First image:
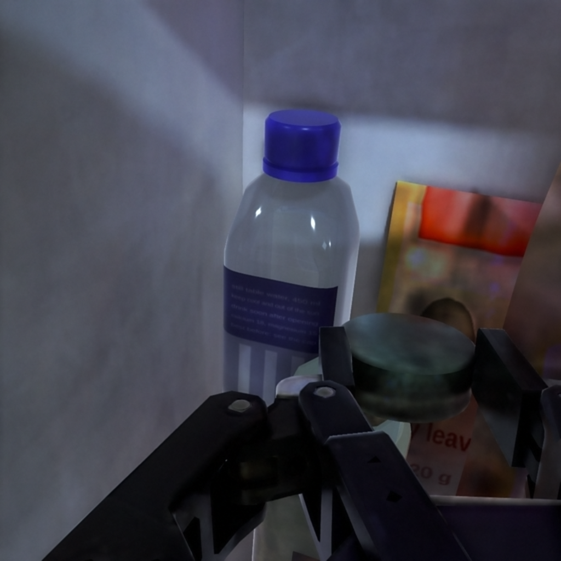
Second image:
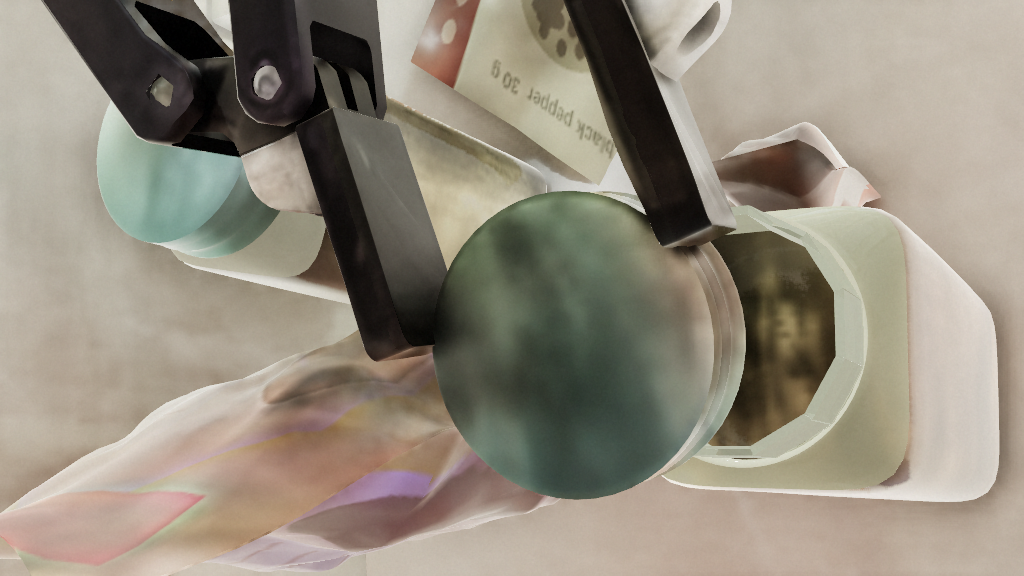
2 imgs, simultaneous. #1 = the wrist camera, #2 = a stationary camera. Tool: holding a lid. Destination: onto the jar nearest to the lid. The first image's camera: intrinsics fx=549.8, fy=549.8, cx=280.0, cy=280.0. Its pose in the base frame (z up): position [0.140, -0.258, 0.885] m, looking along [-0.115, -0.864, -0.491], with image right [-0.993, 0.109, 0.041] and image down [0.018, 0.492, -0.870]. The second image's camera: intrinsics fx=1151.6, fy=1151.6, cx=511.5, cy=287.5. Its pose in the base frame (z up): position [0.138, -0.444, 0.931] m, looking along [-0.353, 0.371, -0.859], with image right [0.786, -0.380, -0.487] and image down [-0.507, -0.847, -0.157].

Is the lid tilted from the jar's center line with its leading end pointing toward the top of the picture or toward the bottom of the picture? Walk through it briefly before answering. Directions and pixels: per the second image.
Leading end at (604, 338)
10 mm back along its center line: (580, 341)
If it were straight, that would be at (576, 329)
The difference has a component of 10.1 px toward the bottom of the picture
At about 6.83 px/mm, that's 10.1 / 6.83 = 1.5 mm
Its rear end leans asin(1.5 / 10) = 9° that way, so its leading end points toward the top of the picture
Final answer: up

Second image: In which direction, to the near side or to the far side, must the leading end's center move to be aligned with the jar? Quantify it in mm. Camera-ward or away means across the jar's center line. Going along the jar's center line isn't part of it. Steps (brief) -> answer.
The second image: leading end at (604, 338), jar at (718, 329)
The first image: leading end at (398, 384), jar at (347, 389)
Let g be the gap along the axis, d the offset away from the second image's camera, and s the offset downward in the second image
s ≈ 6.7 mm
In the second image it looks 15.7 mm out along the axis: 0.35 g + 0.94 d - 0.05 s = 15.7
In the first image it looks 4.3 mm out along the axis: 0.77 g - 0.32 d + 0.56 s = 4.3
Solving: g = 6.8 mm, d = 14.5 mm
Final answer: near side, 14.5 mm

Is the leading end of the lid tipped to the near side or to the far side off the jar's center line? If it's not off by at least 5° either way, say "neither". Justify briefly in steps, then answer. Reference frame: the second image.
Leading end at (604, 338)
10 mm back along its center line: (580, 341)
If it were straight, that would be at (576, 329)
The difference has a component of 7.1 px to the near side
At about 6.1 px/mm, that's 7.1 / 6.1 = 1.2 mm
Its rear end leans asin(1.2 / 10) = 7° that way, so its leading end points to the far side
Final answer: far side

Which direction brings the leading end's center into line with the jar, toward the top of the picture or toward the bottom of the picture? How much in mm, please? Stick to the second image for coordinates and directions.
up, 6.7 mm
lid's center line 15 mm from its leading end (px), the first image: (404, 341)
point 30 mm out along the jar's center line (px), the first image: (357, 314)
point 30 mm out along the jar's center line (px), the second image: (642, 300)
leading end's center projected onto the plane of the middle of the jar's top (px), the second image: (622, 343)
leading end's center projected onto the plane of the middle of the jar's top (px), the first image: (395, 400)
